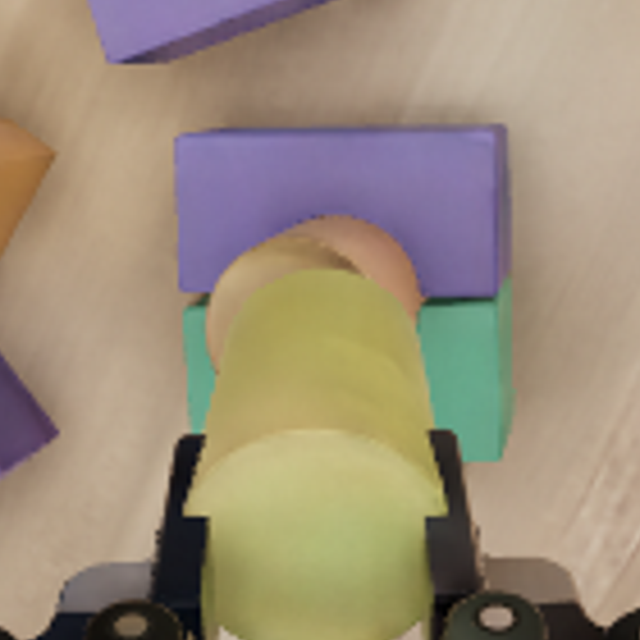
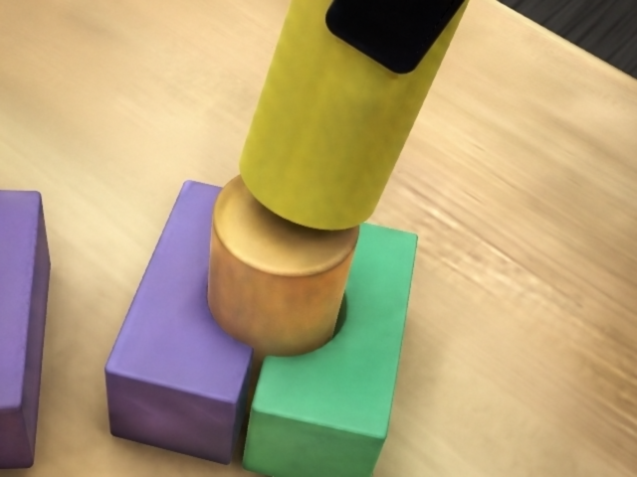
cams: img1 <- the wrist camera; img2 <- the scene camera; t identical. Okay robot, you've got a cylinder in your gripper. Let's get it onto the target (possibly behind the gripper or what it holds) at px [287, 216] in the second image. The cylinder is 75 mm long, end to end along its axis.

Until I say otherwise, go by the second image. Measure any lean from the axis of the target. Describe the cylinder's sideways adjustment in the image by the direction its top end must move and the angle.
Left, 10°

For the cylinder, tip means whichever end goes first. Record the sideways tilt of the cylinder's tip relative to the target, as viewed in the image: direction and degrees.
Left, 10°

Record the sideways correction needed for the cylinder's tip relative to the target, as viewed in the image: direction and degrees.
Right, 10°

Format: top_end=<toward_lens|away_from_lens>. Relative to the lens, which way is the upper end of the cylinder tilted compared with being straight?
top_end=away_from_lens

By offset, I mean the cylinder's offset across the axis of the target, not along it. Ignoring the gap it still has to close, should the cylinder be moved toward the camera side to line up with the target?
Yes

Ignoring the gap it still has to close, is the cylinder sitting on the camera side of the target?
No

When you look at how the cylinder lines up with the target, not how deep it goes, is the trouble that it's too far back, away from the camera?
Yes

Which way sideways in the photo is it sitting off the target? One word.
right
